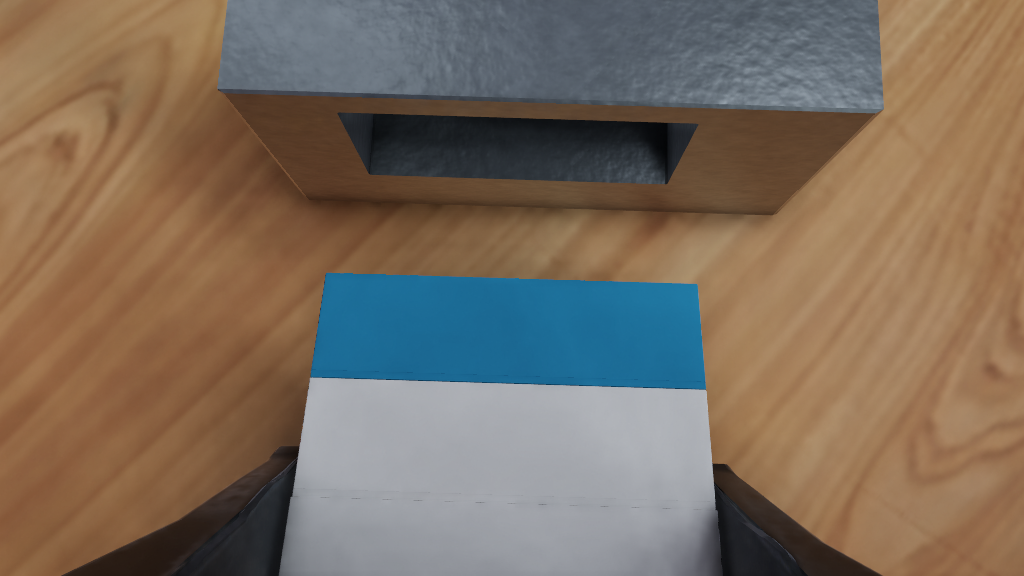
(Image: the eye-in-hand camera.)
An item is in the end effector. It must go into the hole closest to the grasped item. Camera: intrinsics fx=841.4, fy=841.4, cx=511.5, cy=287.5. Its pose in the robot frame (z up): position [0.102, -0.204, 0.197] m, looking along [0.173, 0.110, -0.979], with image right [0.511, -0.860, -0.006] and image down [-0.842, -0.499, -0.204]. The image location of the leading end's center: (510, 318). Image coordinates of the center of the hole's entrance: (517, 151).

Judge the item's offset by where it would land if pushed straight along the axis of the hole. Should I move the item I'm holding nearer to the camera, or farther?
I should move it farther.

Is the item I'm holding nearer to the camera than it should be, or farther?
It's nearer than it should be.

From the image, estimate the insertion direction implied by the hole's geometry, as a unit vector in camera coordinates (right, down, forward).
[0.04, -0.98, 0.20]

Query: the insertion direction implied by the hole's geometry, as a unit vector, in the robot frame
[0.88, 0.48, 0.00]

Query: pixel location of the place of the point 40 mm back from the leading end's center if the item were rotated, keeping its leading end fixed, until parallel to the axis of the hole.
(502, 540)

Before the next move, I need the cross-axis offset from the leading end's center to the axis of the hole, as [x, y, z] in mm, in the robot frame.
[0.0, 0.0, -4.2]

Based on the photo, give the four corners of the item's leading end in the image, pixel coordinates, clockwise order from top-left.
(325, 272), (698, 283), (666, 356), (354, 347)

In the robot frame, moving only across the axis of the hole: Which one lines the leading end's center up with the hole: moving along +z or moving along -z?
-z

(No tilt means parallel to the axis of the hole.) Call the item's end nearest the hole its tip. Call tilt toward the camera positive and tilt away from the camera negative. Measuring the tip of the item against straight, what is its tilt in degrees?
-16°

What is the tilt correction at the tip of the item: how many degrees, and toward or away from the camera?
16° toward the camera

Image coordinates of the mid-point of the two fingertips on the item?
(505, 451)

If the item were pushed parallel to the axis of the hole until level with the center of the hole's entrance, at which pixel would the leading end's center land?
(517, 144)

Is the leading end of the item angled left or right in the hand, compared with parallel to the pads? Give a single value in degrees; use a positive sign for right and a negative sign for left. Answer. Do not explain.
0

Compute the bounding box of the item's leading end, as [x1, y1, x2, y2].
[325, 272, 698, 356]

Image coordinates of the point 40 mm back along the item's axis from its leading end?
(503, 537)

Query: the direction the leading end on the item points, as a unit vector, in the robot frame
[0.84, 0.47, -0.27]
